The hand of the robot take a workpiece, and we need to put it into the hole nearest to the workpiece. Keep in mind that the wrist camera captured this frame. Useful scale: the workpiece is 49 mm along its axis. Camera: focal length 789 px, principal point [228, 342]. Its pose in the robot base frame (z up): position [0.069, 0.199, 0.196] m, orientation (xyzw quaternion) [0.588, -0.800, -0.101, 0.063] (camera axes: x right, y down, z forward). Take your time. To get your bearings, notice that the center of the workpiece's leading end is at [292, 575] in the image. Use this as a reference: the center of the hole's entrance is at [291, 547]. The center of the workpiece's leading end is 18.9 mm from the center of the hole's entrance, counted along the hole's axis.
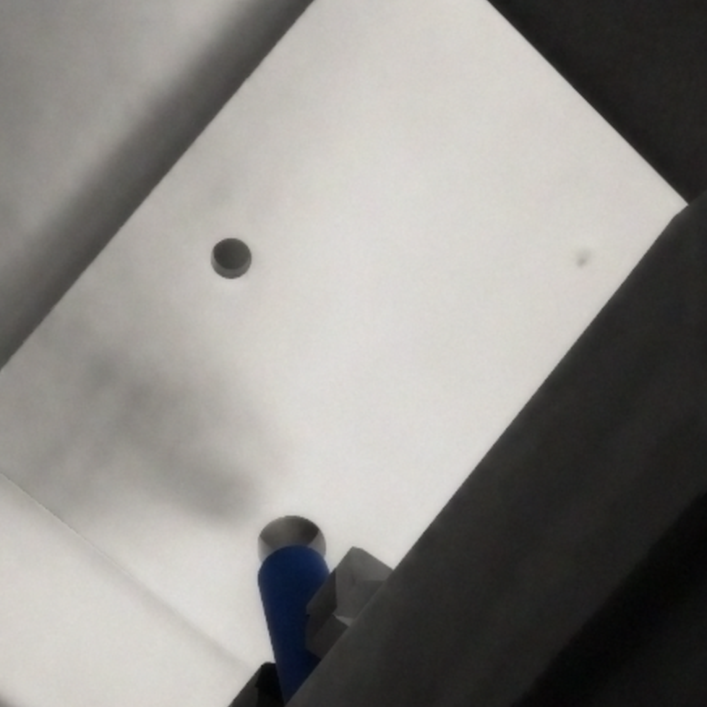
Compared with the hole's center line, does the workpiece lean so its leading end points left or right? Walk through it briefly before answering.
Leading end at [292, 575]
20 mm back along its center line: [310, 635]
If it were straight, that would be at [298, 628]
The difference has a component of 10.8 px right
At about 5.11 px/mm, that's 10.8 / 5.11 = 2.1 mm
Its rear end leans asin(2.1 / 20) = 6° that way, so its leading end points left
Final answer: left

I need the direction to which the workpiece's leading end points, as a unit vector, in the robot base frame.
[0.11, 0.09, -0.99]

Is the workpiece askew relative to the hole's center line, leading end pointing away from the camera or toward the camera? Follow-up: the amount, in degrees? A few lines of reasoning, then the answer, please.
Leading end at [292, 575]
20 mm back along its center line: [310, 635]
If it were straight, that would be at [298, 628]
The difference has a component of 8.6 px away from the camera
At about 4.52 px/mm, that's 8.6 / 4.52 = 1.9 mm
Its rear end leans asin(1.9 / 20) = 5° that way, so its leading end points toward the camera
Final answer: 5° toward

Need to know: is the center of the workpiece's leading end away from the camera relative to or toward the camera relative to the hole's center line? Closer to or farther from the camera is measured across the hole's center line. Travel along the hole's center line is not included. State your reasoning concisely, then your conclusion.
Leading end at [292, 575], hole at [291, 547]
Gap along the axis ≈ 18.9 mm
Pushed straight in, it lands at [287, 534]
Its miss has a component of 13.1 px toward the camera
Scale that way ≈ 3.74 px/mm
Offset = 13.1 / 3.74 = 3.5 mm
Final answer: toward

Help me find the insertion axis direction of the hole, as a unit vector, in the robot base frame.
[0.00, 0.00, -1.00]
